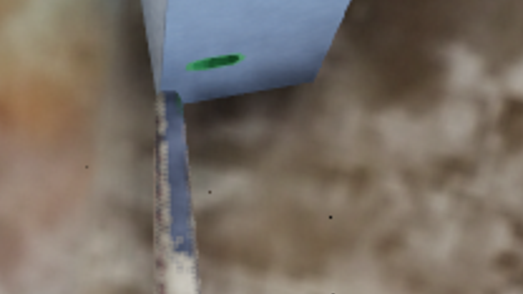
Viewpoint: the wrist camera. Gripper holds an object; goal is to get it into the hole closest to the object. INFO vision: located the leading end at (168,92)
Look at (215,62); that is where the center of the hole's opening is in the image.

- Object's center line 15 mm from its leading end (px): (172,185)
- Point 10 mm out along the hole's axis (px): (227,135)
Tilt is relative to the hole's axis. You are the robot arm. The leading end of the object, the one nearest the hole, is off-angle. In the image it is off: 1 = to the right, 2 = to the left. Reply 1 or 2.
1
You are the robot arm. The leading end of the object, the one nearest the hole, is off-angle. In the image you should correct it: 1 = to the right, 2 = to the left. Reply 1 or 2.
2
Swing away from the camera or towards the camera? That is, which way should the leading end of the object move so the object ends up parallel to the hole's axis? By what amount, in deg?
21° towards
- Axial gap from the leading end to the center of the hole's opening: 2.3 mm
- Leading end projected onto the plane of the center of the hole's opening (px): (165,76)
